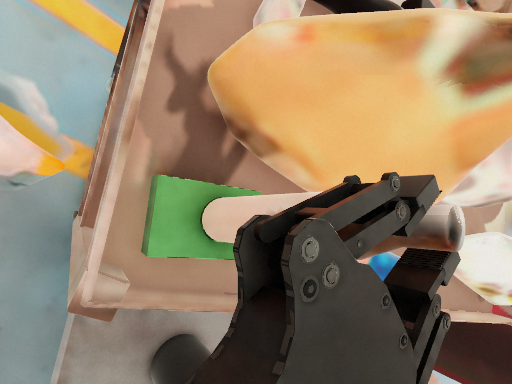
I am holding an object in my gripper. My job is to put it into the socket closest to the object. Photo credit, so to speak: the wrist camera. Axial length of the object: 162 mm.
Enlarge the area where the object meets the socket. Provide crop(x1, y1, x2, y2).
crop(180, 170, 290, 280)
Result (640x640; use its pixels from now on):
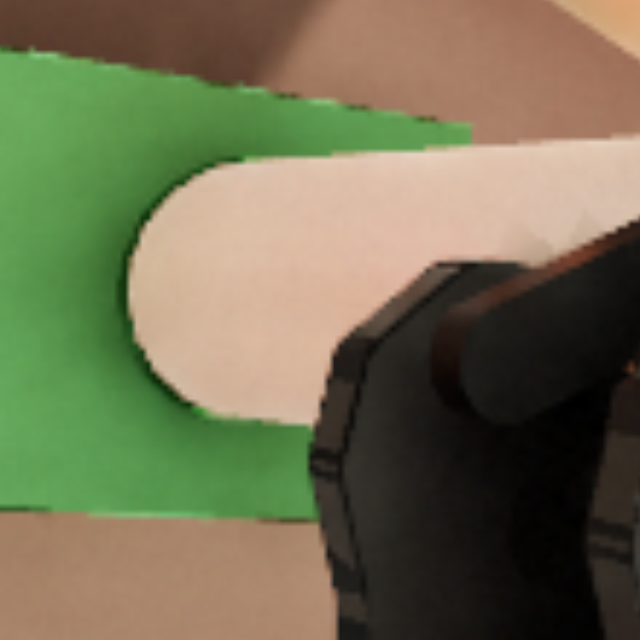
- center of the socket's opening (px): (249,288)
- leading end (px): (237,287)
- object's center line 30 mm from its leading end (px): (372,292)
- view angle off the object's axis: 33°
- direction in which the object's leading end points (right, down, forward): [-0.63, 0.05, 0.77]
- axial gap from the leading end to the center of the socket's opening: 3 mm
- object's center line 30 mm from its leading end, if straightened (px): (340,303)
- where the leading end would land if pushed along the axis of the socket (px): (229,286)

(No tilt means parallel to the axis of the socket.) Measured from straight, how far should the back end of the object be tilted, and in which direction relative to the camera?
8°, toward the camera

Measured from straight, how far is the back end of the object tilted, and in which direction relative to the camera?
8°, away from the camera

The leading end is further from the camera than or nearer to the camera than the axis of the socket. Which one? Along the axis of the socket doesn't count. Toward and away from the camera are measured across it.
nearer

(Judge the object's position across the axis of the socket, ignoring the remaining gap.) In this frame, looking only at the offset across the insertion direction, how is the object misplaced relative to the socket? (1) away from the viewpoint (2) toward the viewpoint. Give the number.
2

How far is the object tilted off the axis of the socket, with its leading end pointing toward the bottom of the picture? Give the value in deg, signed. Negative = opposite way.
4
